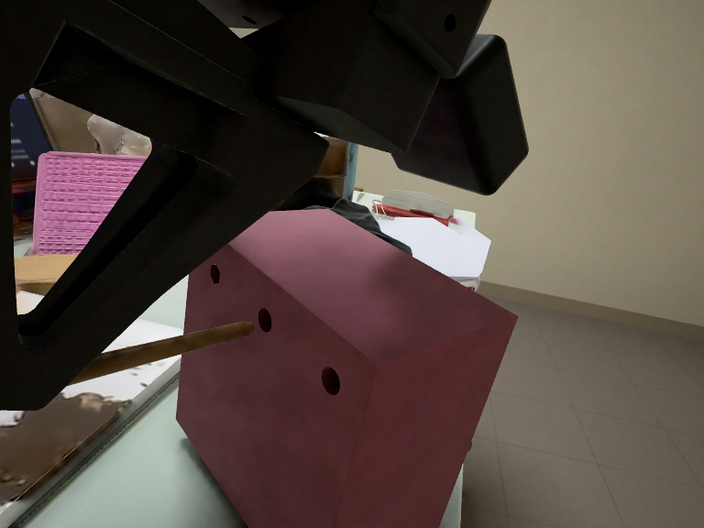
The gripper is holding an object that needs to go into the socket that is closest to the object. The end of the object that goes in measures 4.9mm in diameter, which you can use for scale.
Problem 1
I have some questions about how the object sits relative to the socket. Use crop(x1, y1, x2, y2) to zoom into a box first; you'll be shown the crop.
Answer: crop(130, 220, 310, 400)
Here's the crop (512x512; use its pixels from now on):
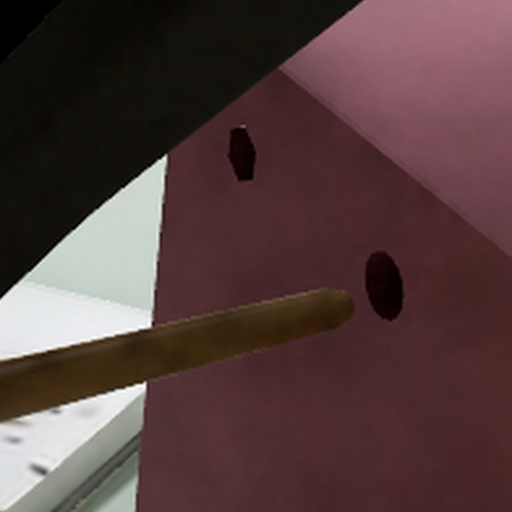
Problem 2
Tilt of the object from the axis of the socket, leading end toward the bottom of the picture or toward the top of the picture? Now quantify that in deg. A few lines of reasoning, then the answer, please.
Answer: Leading end at [347, 304]
20 mm back along its center line: [142, 356]
If it were straight, that would be at [143, 349]
The difference has a component of 6.4 px toward the bottom of the picture
At about 11.73 px/mm, that's 6.4 / 11.73 = 0.5 mm
Its back end leans asin(0.5 / 20) = 1° that way, so its leading end points toward the top of the picture
Answer: 1° up
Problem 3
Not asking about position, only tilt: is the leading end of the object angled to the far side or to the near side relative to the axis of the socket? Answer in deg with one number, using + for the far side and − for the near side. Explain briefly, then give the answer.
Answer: If it were straight, the object would be seen about 61° from end-on
It's seen about 62° from end-on
Its back end leans 62 - 61 = 1° to the far side, so its leading end points to the near side
Answer: -1
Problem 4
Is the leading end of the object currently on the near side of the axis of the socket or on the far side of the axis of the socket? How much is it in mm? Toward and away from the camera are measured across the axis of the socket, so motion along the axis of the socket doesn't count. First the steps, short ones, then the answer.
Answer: Leading end at [347, 304], socket at [383, 285]
Gap along the axis ≈ 5.1 mm
Pushed straight in, it lands at [393, 294]
Its miss has a component of 7.7 px to the near side
Scale that way ≈ 5.35 px/mm
Offset = 7.7 / 5.35 = 1.4 mm
Answer: 1.4 mm to the near side
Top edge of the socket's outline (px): [376, 250]
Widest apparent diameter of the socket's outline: 70 px
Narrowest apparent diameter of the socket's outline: 36 px
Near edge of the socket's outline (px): [402, 281]
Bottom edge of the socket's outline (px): [390, 321]
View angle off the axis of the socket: 59°
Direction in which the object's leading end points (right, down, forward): [0.75, -0.14, 0.64]
